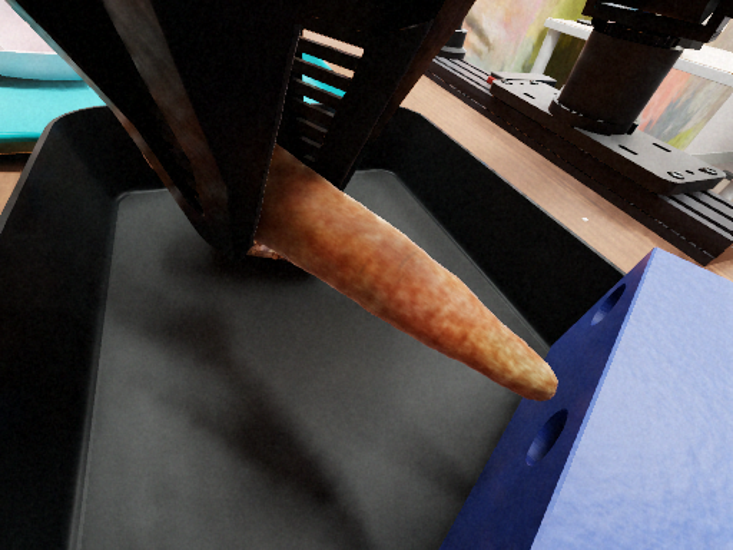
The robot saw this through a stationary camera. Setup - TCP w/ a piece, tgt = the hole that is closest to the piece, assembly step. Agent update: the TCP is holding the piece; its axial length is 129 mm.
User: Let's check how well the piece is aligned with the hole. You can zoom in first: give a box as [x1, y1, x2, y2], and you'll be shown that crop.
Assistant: [280, 190, 640, 550]
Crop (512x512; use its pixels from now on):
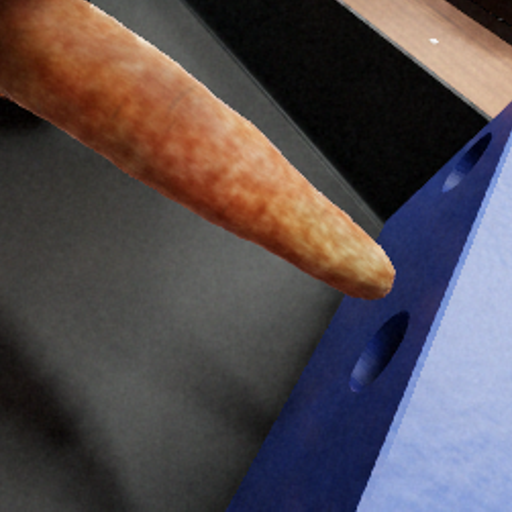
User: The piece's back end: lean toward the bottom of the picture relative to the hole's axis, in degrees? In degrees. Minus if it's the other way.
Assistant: 0
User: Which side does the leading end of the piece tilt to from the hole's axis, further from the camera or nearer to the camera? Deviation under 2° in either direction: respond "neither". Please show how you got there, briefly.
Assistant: If it were straight, the piece would be seen about 79° from end-on
It's seen about 72° from end-on
Its back end leans 79 - 72 = 7° nearer to the camera, so its leading end points further from the camera
So: further
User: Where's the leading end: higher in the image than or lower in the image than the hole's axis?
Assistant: higher
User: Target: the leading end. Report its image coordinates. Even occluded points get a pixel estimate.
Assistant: [391, 290]
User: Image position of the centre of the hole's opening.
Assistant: [378, 350]
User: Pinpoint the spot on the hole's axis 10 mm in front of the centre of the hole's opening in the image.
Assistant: [313, 301]
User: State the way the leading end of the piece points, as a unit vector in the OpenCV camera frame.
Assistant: [0.79, 0.55, -0.28]
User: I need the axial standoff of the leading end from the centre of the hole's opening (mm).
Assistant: 3.2
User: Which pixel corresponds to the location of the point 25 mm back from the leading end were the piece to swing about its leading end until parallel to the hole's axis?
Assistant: [240, 185]
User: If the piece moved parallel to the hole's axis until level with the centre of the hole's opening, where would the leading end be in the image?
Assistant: [413, 306]
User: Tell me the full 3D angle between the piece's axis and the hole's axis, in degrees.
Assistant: 7
